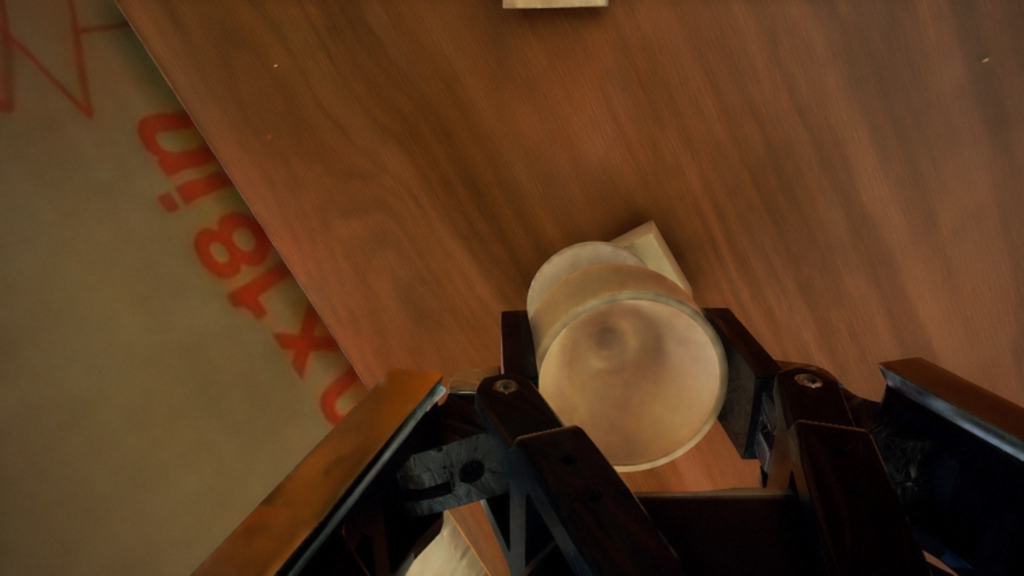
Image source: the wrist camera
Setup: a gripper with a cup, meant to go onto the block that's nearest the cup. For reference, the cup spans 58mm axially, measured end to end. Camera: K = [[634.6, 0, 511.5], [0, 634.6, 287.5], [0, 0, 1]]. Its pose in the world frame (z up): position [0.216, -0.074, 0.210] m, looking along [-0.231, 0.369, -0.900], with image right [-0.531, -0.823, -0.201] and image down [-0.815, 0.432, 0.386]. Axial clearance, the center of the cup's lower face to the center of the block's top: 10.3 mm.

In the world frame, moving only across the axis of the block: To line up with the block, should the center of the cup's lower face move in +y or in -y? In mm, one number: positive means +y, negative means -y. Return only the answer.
-11.2
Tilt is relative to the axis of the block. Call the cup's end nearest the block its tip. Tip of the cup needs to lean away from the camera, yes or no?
No
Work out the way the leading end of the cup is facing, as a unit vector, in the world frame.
[0.05, 0.24, -0.97]
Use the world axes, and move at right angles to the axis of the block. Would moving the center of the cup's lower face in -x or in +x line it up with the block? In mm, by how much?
-x, 5.5 mm
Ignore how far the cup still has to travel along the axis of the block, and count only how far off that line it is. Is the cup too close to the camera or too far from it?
Too far
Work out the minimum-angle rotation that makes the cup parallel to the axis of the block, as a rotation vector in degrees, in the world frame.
[-14, 3, 0]
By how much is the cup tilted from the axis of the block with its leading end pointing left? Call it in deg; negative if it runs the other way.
+13.0
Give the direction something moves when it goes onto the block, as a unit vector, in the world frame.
[0.00, 0.00, -1.00]
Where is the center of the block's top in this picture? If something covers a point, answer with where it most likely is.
[632, 290]
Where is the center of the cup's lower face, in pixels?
[591, 303]
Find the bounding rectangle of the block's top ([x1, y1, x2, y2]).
[571, 231, 695, 343]
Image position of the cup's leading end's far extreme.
[585, 363]
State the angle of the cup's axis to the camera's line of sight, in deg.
21.4°
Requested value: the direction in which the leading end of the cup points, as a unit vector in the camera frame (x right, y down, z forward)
[-0.03, -0.31, 0.95]
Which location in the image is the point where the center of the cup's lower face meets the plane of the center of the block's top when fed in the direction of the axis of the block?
[594, 291]
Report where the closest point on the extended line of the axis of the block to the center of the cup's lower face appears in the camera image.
[631, 302]
